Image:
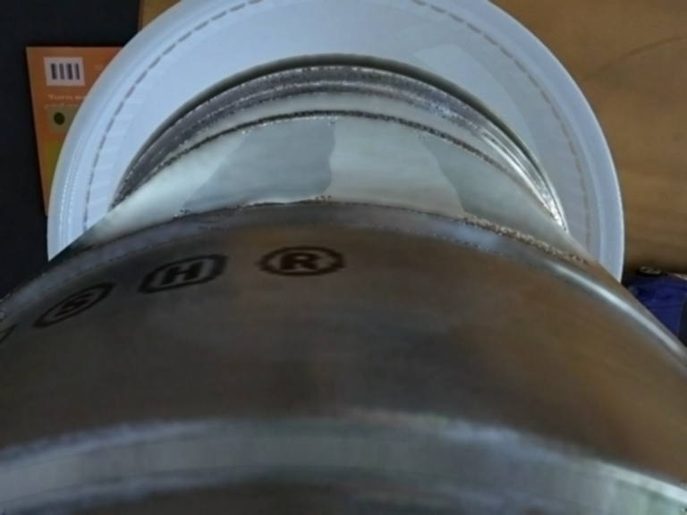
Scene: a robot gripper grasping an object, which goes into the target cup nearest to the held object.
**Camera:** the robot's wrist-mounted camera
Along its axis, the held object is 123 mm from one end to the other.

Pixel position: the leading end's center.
(335, 299)
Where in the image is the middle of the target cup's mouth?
(334, 267)
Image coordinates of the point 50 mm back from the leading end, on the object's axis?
(329, 421)
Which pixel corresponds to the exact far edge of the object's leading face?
(321, 504)
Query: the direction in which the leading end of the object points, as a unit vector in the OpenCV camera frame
[0.01, -0.27, 0.96]
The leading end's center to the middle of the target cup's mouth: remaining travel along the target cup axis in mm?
1 mm
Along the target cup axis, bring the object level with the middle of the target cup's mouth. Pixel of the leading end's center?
(335, 297)
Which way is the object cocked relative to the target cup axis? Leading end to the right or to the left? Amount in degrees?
0°
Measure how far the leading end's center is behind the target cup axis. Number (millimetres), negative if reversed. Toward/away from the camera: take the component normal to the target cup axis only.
6
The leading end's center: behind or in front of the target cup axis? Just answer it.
behind
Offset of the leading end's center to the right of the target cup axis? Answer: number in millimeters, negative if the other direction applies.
1
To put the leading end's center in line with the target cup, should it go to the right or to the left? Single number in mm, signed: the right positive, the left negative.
-1
